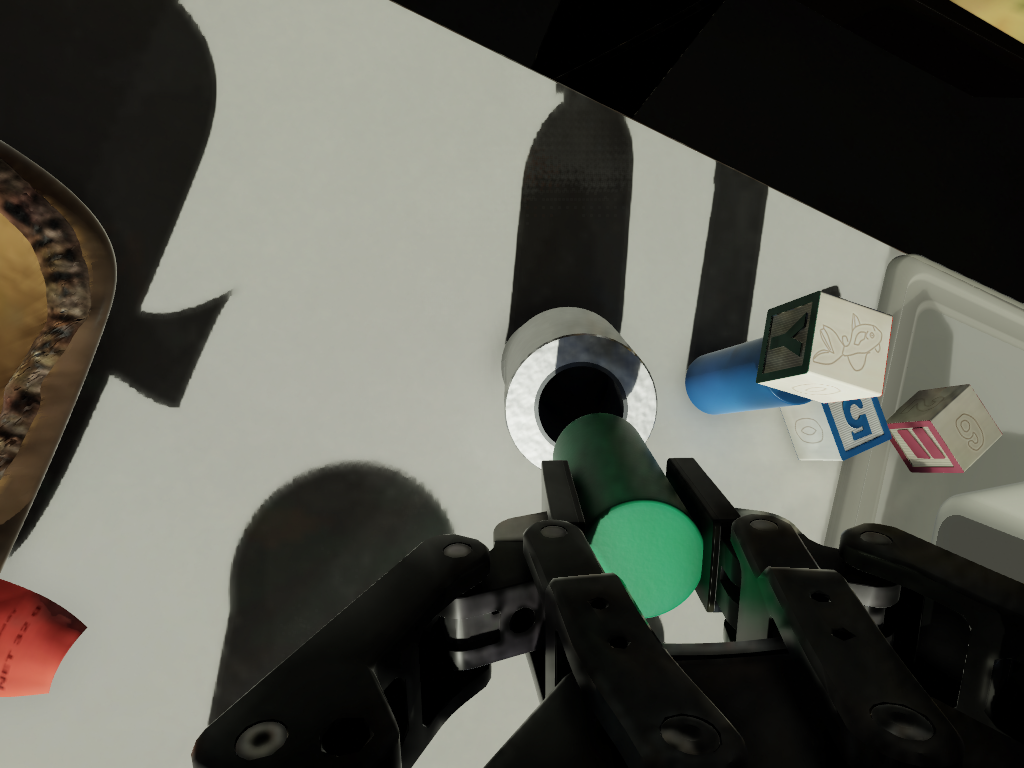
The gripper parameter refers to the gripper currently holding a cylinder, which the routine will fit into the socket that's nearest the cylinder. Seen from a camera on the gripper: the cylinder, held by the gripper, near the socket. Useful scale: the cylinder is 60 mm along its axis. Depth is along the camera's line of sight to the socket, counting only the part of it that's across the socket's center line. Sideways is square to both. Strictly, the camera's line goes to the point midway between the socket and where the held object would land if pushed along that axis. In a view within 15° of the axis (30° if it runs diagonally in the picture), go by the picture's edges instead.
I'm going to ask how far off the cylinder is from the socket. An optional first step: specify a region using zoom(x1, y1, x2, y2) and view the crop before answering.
zoom(410, 350, 760, 700)
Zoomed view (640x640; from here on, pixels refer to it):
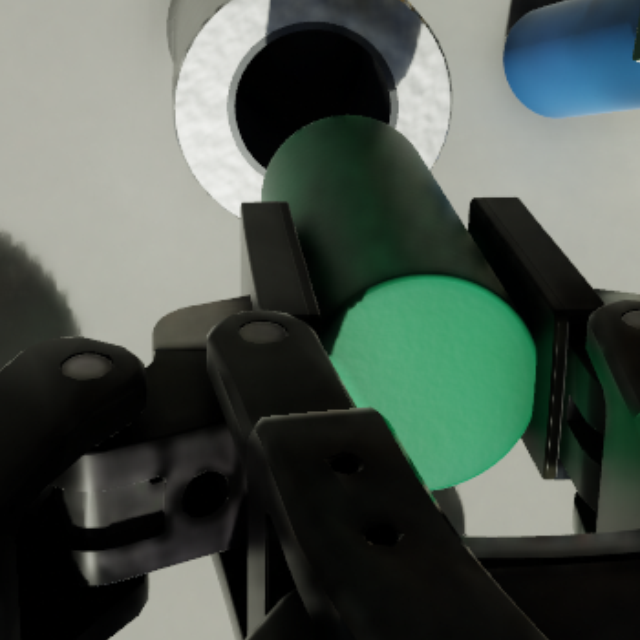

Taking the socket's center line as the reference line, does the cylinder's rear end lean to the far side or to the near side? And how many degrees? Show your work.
If it were straight, the cylinder would be seen about 23° from end-on
It's seen about 22° from end-on
Its rear end leans 23 - 22 = 1° to the near side, so its leading end points to the far side
Answer: 1 degree to the near side

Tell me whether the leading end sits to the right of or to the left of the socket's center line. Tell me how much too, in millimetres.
0.2 mm right

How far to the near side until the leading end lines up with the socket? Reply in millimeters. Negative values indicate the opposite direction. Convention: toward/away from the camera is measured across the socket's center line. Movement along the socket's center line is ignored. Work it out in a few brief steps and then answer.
Leading end at (345, 197), socket at (312, 108)
Gap along the axis ≈ 27.4 mm
Pushed straight in, it lands at (325, 142)
Its miss has a component of 36.7 px to the far side
Scale that way ≈ 4.98 px/mm
Offset = 36.7 / 4.98 = 7.4 mm
Answer: +7.4
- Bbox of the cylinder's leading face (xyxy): [260, 113, 429, 277]
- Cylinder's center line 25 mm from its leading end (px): (370, 257)
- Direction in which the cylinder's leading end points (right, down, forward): [-0.02, -0.25, 0.97]
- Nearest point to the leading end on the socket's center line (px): (330, 158)
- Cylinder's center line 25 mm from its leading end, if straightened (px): (368, 260)
